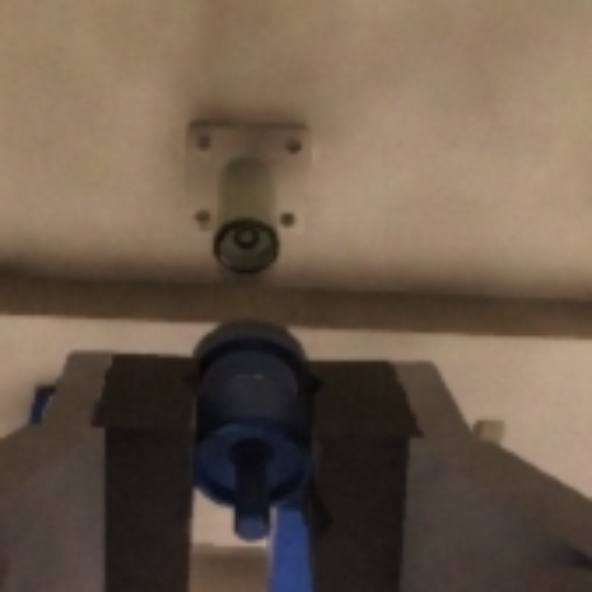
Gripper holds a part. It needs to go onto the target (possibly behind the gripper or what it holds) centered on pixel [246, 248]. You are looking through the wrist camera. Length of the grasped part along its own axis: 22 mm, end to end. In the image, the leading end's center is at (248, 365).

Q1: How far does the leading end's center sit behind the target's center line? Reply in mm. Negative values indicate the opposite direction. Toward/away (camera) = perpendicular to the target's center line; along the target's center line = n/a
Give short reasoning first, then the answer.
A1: Leading end at (248, 365), target at (246, 248)
Gap along the axis ≈ 6.5 mm
Pushed straight on, it lands at (248, 326)
Its miss has a component of 78.0 px away from the viewer
Scale that way ≈ 6.19 px/mm
Offset = 78.0 / 6.19 = 12.6 mm
Final answer: 12.6
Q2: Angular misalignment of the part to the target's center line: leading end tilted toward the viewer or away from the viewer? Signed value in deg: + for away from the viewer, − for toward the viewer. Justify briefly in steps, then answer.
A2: Leading end at (248, 365)
20 mm back along its center line: (252, 510)
If it were straight, that would be at (248, 520)
The difference has a component of 9.5 px toward the viewer
At about 6.7 px/mm, that's 9.5 / 6.7 = 1.4 mm
Its back end leans asin(1.4 / 20) = 4° that way, so its leading end points away from the viewer
Final answer: 4
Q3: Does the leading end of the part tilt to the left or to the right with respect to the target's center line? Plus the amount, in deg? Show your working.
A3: Leading end at (248, 365)
20 mm back along its center line: (252, 510)
If it were straight, that would be at (248, 520)
The difference has a component of 3.8 px to the right
At about 10.16 px/mm, that's 3.8 / 10.16 = 0.4 mm
Its back end leans asin(0.4 / 20) = 1° that way, so its leading end points to the left
Final answer: left, 1°
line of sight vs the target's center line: 38°
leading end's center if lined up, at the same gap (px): (246, 284)
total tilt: 4°
